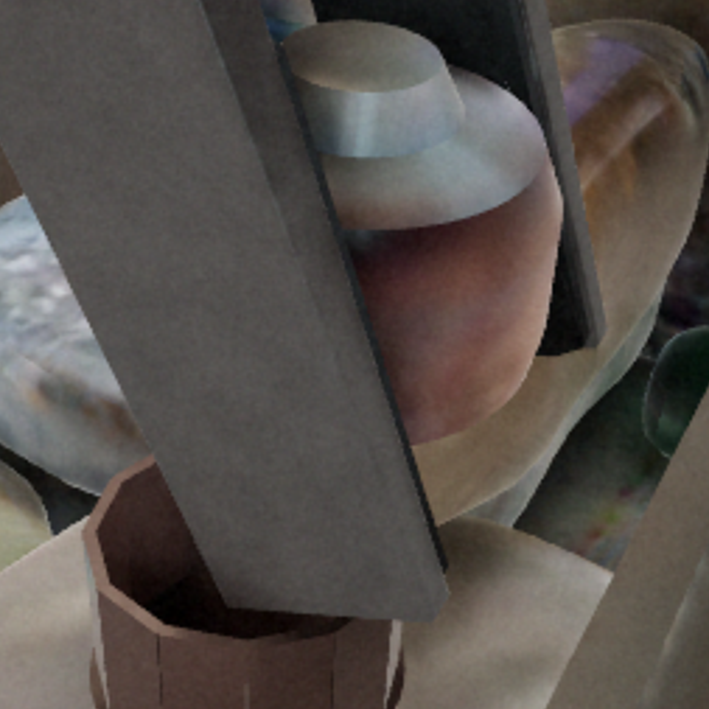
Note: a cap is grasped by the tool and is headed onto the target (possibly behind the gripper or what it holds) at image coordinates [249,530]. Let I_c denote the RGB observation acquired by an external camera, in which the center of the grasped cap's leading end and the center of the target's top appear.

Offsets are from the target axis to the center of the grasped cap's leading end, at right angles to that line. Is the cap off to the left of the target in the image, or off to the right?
It's off to the right.
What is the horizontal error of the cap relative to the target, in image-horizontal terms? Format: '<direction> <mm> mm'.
right 10 mm
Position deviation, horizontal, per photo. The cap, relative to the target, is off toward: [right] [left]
Right
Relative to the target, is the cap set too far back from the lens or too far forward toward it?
Too far back from the lens, 11 mm.
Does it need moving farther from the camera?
No.
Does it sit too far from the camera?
Yes.
